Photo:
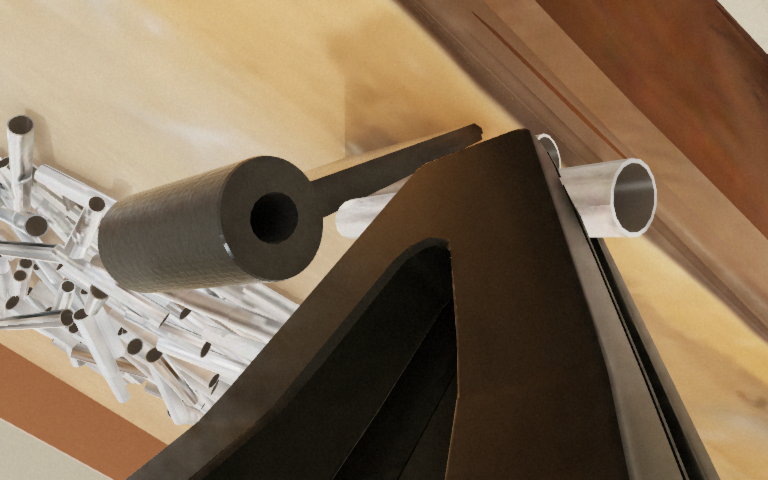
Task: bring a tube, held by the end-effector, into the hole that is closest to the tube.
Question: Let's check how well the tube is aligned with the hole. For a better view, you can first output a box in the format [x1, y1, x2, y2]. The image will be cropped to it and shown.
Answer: [190, 140, 400, 350]
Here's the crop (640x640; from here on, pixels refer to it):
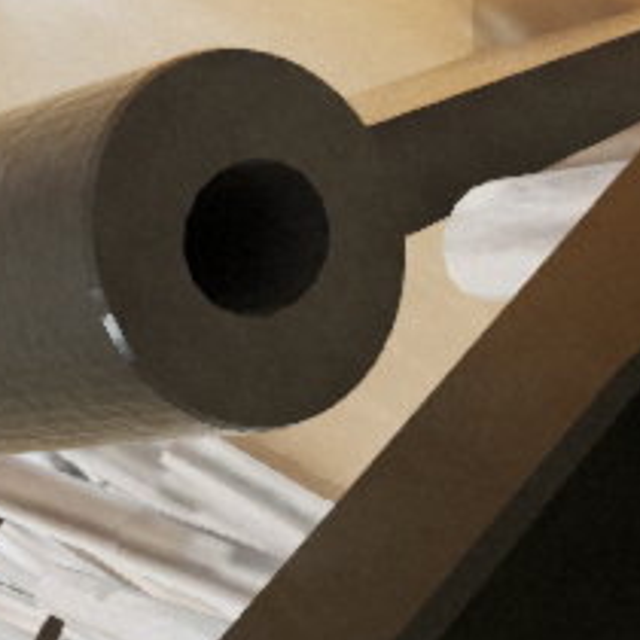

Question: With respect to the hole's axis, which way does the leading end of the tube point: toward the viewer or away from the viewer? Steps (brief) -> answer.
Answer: If it were straight, the tube would be seen about 43° from end-on
It's seen about 39° from end-on
Its tail end leans 43 - 39 = 4° toward the viewer, so its leading end points away from the viewer
Answer: Away

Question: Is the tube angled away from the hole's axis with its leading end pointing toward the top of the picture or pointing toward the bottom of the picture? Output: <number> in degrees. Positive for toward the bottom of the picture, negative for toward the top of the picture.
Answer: -3

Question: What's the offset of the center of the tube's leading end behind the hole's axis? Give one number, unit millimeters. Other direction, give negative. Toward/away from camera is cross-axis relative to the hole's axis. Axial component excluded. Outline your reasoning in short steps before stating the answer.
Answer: Leading end at x=497, y=240, hole at x=258, y=237
Gap along the axis ≈ 12.8 mm
Pushed straight in, it lands at x=313, y=272
Its miss has a component of 47.9 px away from the viewer
Scale that way ≈ 17.17 px/mm
Offset = 47.9 / 17.17 = 2.8 mm
Answer: +2.8

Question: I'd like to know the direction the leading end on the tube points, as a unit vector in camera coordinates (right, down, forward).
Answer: [-0.66, 0.03, 0.75]
